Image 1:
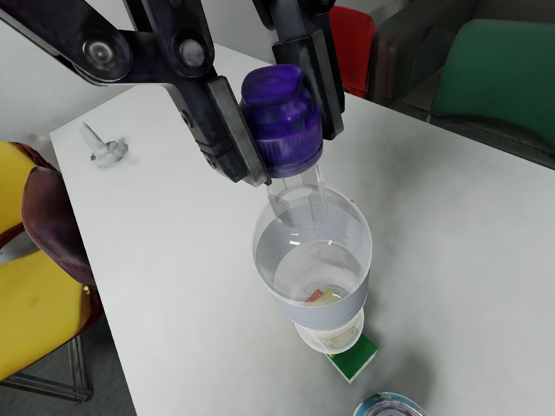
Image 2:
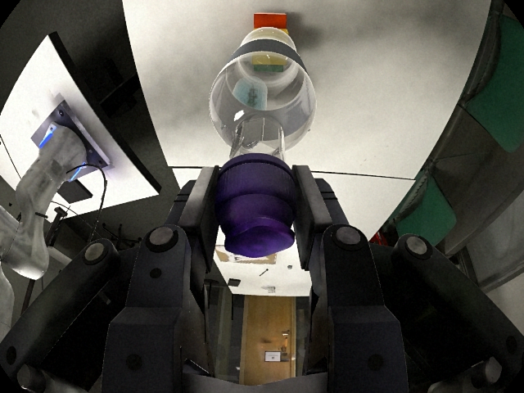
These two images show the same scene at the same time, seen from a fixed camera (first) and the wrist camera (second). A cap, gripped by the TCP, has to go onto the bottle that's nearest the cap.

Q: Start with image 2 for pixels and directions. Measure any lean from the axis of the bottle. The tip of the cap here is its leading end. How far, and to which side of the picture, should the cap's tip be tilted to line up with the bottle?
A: 4° to the right
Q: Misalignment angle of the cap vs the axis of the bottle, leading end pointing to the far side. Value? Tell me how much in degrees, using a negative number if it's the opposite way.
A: 1
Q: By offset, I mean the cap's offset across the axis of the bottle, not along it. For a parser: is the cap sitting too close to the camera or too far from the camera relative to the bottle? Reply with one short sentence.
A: It is too close to the camera.
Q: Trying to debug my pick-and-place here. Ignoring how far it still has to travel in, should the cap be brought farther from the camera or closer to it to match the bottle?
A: Farther
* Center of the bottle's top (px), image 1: (293, 179)
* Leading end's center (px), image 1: (282, 150)
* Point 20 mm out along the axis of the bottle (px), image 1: (284, 143)
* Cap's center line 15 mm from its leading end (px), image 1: (276, 117)
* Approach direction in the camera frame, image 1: [0.22, 0.59, 0.78]
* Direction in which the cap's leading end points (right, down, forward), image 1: [0.17, 0.64, 0.75]
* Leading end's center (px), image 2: (255, 182)
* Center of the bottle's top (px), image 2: (257, 162)
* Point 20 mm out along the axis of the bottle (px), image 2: (254, 196)
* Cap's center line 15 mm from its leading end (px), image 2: (256, 212)
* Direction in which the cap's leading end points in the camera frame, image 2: [-0.03, -0.78, 0.63]
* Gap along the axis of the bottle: 14.9 mm
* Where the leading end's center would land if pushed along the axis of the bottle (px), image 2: (257, 158)
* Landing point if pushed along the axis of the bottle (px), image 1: (289, 176)
